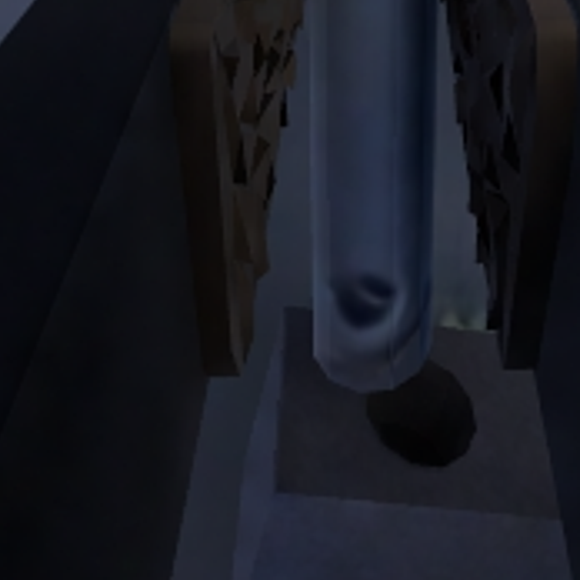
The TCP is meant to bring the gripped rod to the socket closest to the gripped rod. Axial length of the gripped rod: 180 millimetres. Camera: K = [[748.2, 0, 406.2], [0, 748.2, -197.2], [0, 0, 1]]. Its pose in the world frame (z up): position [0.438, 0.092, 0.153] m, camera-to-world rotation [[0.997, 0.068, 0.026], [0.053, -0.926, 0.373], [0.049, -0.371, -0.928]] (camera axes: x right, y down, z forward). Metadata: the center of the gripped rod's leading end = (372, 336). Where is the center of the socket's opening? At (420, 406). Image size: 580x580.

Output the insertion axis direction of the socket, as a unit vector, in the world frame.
[-0.18, -0.84, -0.50]
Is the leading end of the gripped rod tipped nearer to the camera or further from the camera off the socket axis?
Further
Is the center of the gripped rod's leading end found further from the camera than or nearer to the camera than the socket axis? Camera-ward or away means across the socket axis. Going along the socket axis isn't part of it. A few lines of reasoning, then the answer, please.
Leading end at (372, 336), socket at (420, 406)
Gap along the axis ≈ 13.0 mm
Pushed straight in, it lands at (346, 427)
Its miss has a component of 50.9 px nearer to the camera
Scale that way ≈ 7.4 px/mm
Offset = 50.9 / 7.4 = 6.9 mm
Answer: Nearer
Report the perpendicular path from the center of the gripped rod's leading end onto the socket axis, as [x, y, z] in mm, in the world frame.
[9.3, 0.9, -4.9]
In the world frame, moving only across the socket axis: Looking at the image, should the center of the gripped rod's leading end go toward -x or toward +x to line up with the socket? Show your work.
Move to the right ≈ 8.0 mm, along [0.95, -0.28, 0.13]
Move further from the camera ≈ 6.9 mm, along [0.25, 0.46, -0.85]
x: 8.0 × 0.95 + 6.9 × 0.25 = 9.3 mm
Answer: +x
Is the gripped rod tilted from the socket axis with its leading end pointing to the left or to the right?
Right
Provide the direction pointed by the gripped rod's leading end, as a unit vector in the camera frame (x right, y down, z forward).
[-0.01, 0.98, 0.18]
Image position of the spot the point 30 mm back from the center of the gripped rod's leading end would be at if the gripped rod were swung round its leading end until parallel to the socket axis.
(436, 109)
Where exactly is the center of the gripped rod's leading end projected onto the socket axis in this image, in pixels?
(446, 320)
